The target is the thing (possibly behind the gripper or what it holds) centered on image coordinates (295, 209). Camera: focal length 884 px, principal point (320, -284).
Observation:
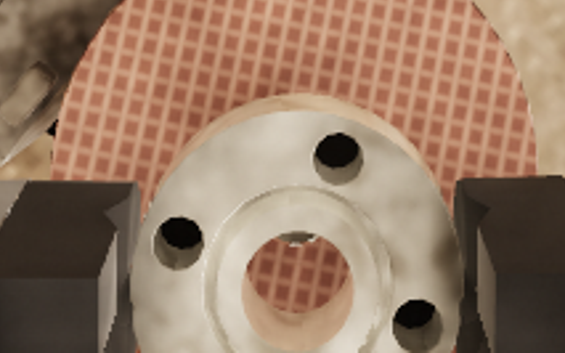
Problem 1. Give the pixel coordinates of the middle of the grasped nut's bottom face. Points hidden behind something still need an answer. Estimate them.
(297, 256)

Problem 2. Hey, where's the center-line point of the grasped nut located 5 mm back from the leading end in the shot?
(297, 285)

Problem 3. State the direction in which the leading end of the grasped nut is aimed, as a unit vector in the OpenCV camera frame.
[-0.02, 0.10, 0.99]

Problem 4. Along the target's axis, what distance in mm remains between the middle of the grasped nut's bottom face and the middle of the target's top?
20.6 mm

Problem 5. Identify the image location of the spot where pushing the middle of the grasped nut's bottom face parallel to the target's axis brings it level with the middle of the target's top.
(297, 173)

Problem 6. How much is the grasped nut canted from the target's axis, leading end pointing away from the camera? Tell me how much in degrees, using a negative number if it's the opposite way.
-1

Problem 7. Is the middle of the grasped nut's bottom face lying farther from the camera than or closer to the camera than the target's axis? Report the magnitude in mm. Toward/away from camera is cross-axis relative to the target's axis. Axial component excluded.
Closer, 4.0 mm

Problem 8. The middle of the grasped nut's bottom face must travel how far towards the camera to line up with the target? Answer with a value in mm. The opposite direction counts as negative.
-4.0
